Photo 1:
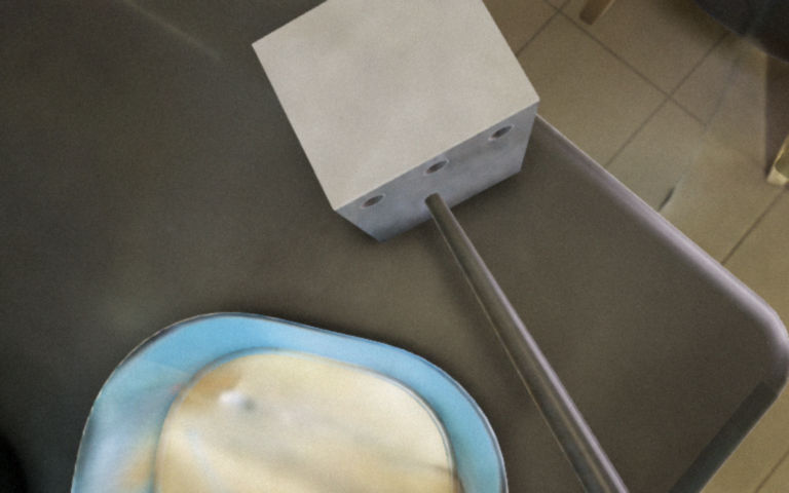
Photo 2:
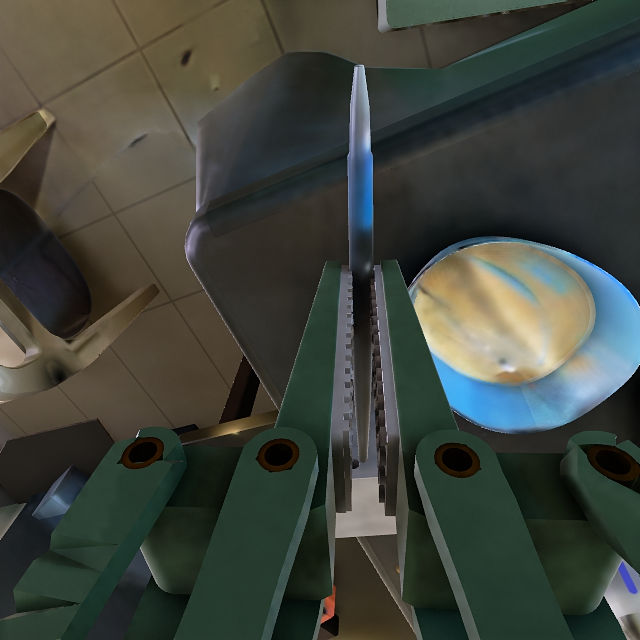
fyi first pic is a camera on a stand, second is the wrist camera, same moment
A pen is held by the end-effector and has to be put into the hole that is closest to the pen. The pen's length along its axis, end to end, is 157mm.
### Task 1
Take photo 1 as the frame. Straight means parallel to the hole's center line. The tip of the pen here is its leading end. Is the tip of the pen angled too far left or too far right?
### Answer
Too far left
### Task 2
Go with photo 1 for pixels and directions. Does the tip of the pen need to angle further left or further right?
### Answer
Further right
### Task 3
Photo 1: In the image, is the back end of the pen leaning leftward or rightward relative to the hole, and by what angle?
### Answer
Rightward, 3°
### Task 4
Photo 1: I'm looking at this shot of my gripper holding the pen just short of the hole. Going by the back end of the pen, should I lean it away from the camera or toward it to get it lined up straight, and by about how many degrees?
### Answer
Away from the camera, 10°
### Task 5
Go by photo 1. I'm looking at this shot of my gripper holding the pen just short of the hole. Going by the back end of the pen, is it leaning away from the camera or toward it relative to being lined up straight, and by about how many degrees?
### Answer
Toward the camera, 10°
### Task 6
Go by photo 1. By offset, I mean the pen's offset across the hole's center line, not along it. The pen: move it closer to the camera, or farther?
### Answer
Farther
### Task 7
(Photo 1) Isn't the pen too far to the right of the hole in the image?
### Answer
No
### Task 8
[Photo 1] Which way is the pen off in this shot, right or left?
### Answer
It's off to the left.
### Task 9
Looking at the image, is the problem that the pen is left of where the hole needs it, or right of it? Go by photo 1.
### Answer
It's left of it.
